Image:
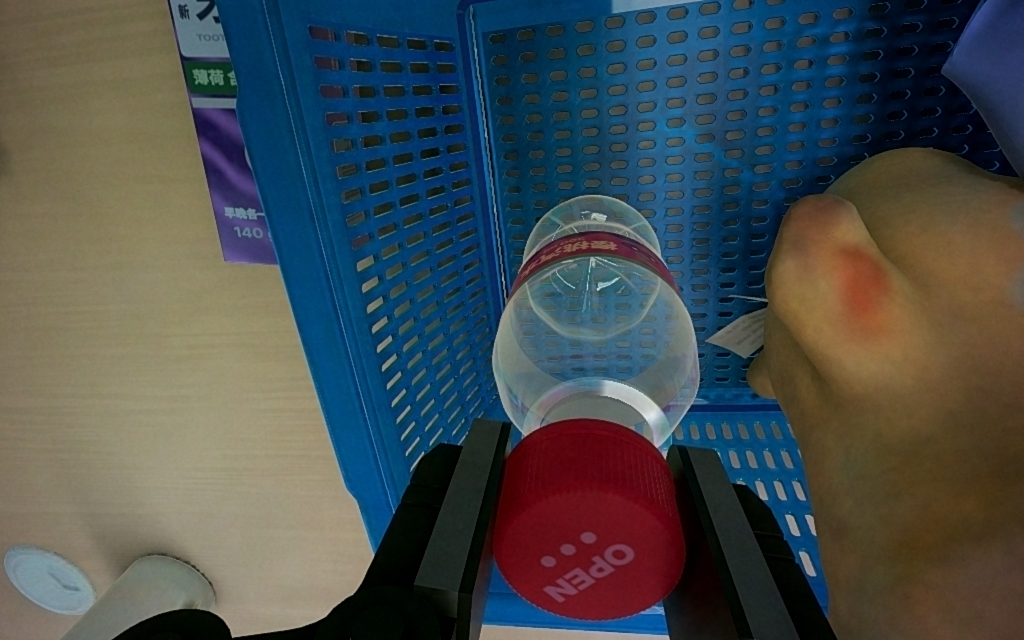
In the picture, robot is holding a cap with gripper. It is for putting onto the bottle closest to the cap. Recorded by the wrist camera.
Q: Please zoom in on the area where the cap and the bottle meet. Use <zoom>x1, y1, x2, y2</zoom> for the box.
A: <zoom>370, 200, 800, 630</zoom>
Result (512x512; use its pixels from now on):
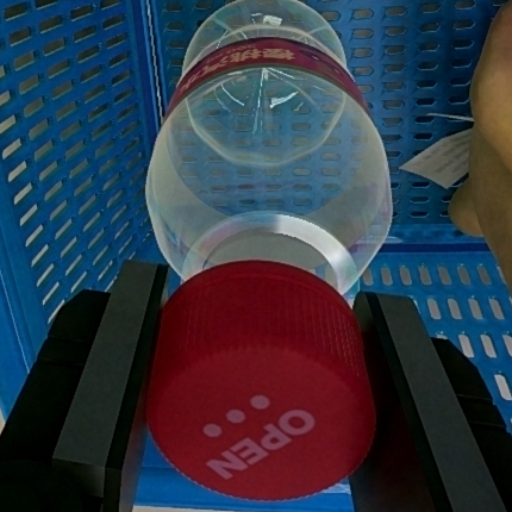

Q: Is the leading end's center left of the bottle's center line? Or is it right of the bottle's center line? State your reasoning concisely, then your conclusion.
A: Leading end at (256, 342), bottle at (268, 291)
Gap along the axis ≈ 22.3 mm
Pushed straight on, it lands at (256, 254)
Its miss has a component of 10.9 px left
Scale that way ≈ 5.65 px/mm
Offset = 10.9 / 5.65 = 1.9 mm
Answer: left

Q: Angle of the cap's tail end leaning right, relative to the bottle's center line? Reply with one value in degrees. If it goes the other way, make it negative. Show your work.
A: Leading end at (256, 342)
10 mm back along its center line: (257, 397)
If it were straight, that would be at (256, 396)
The difference has a component of 1.2 px right
At about 7.85 px/mm, that's 1.2 / 7.85 = 0.2 mm
Its tail end leans asin(0.2 / 10) = 1° that way, so its leading end points left
Answer: 1

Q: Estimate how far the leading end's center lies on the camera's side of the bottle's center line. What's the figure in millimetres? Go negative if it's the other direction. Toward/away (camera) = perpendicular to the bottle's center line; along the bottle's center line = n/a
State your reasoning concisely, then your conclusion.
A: Leading end at (256, 342), bottle at (268, 291)
Gap along the axis ≈ 22.3 mm
Pushed straight on, it lands at (256, 254)
Its miss has a component of 36.4 px toward the camera
Scale that way ≈ 4.65 px/mm
Offset = 36.4 / 4.65 = 7.8 mm
Answer: 7.8

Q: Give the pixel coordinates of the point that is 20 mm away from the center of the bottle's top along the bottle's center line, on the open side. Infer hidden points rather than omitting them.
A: (270, 373)
